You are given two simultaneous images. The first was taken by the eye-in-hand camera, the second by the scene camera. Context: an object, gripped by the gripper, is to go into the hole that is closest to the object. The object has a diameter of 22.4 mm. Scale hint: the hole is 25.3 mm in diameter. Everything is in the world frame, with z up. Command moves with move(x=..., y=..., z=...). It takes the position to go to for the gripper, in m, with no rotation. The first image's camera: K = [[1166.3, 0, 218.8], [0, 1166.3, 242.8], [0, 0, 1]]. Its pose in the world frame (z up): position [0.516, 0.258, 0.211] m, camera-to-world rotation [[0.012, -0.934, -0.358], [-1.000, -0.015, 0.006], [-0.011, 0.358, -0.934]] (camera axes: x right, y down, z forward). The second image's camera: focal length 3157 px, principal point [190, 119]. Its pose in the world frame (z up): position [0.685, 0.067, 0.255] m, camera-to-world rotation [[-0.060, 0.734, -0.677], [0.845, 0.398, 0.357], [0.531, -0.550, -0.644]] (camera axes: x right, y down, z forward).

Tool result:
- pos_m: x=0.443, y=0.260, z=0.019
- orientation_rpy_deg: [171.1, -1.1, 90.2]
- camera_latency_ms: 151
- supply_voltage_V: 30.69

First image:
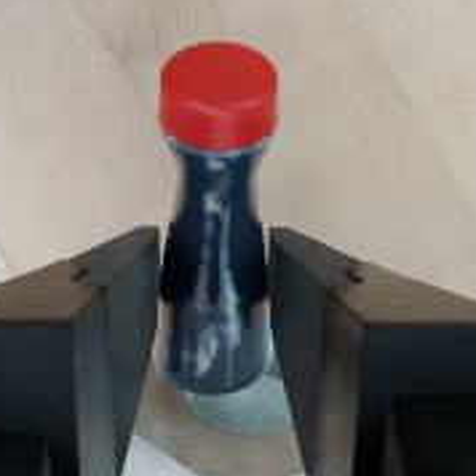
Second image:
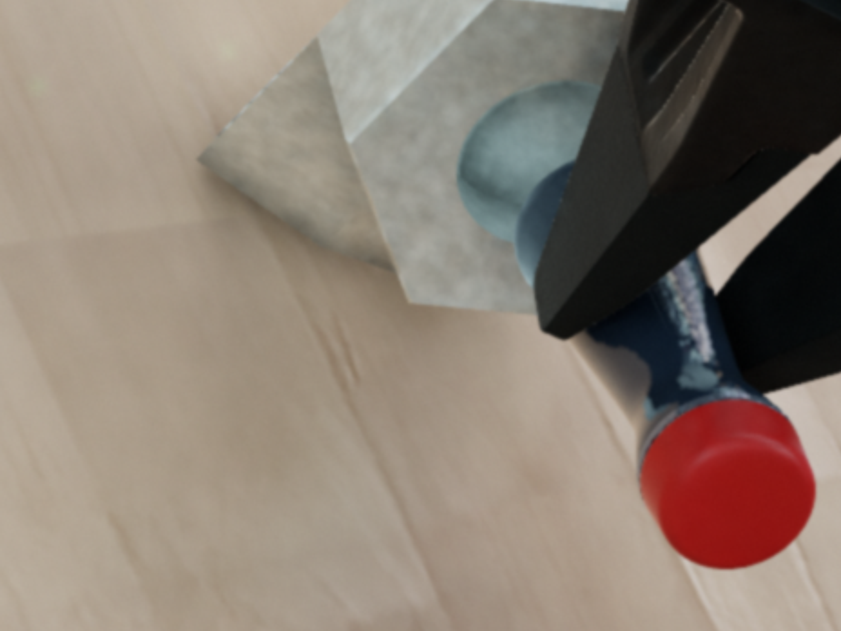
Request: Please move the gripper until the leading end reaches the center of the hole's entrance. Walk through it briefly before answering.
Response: Now at x=0.443, y=0.260, z=0.019
Move by x=-0.006, y=-0.007, z=0.001
x: 0.443 - 0.006 = 0.437
y: 0.260 - 0.007 = 0.253
z: 0.019 + 0.001 = 0.020
Answer: move(x=0.437, y=0.253, z=0.020)
